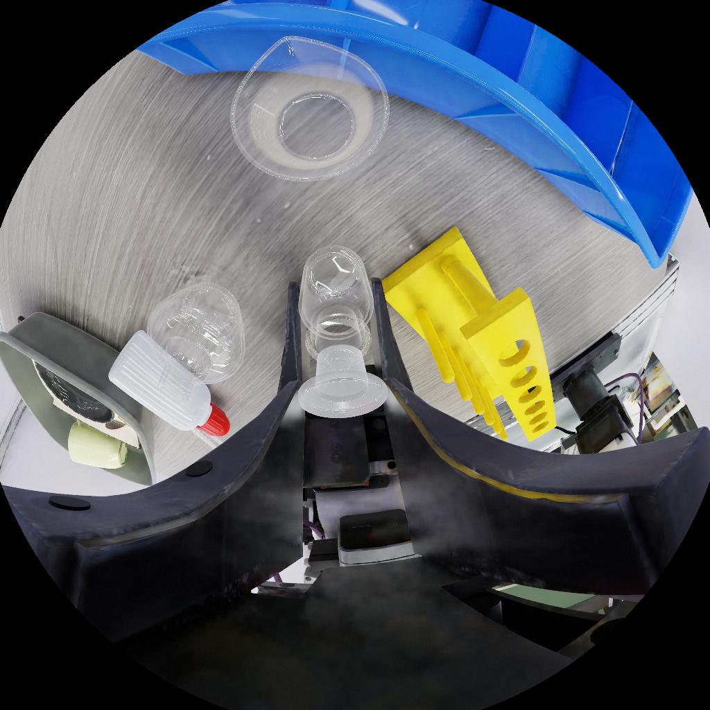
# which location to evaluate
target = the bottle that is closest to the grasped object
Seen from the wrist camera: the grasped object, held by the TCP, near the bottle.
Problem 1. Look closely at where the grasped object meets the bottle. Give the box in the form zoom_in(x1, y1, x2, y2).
zoom_in(320, 310, 430, 420)
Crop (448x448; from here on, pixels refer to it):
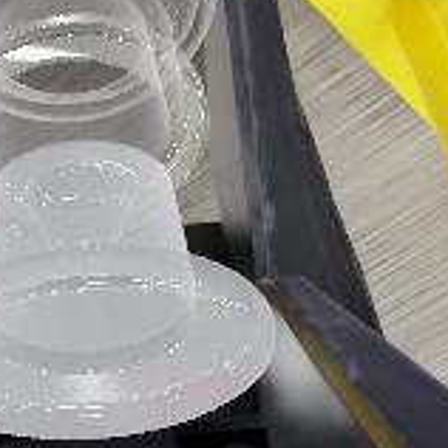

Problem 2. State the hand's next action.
Swing the grasped object's rear end 9° toward the viewer, pivoting on its leading end. Then push it straight in.

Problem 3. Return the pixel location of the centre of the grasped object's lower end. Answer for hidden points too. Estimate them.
(80, 197)

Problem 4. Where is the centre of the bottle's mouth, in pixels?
(74, 139)

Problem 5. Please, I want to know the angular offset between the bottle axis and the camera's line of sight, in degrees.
42

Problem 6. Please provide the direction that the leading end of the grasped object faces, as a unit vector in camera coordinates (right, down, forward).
[-0.09, -0.81, 0.58]

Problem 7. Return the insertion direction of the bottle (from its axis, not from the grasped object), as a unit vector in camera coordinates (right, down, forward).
[-0.09, -0.70, 0.70]

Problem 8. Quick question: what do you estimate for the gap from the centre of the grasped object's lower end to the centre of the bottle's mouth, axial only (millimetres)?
9.8

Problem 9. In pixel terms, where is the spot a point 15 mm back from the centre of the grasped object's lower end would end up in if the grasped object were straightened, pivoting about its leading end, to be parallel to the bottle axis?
(87, 297)

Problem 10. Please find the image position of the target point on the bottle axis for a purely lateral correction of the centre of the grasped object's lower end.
(78, 196)

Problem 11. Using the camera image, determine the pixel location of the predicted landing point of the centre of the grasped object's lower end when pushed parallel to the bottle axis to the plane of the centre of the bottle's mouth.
(76, 139)
